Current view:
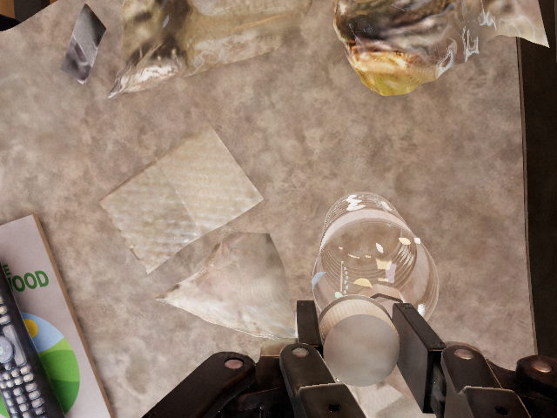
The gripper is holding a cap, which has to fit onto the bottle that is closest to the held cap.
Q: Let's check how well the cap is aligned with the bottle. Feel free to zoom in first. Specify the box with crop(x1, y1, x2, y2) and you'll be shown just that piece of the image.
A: crop(290, 218, 490, 418)
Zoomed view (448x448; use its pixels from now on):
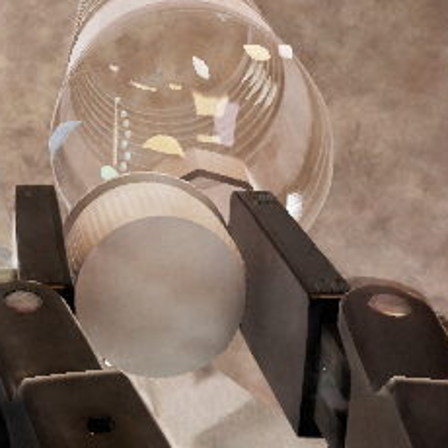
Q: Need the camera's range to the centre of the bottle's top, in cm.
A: 18.5 cm
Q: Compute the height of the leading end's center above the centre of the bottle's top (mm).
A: 13.6
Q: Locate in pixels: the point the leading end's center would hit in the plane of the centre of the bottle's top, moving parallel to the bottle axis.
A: x=141, y=224
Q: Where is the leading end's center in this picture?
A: x=143, y=256
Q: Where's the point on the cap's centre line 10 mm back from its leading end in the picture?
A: x=153, y=282
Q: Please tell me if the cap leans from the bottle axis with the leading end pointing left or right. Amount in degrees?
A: 9° left
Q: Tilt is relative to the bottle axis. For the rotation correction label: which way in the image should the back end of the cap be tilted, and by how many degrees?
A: Left, 9°
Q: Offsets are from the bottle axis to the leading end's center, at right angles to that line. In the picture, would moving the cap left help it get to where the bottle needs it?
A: No
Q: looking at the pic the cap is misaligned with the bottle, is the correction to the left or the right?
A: to the right
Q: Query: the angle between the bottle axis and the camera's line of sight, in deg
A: 24
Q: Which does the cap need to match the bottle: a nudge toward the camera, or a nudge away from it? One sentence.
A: It needs a nudge away from the camera.
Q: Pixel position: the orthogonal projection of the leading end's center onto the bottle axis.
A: x=213, y=265
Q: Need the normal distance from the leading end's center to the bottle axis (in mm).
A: 11.9
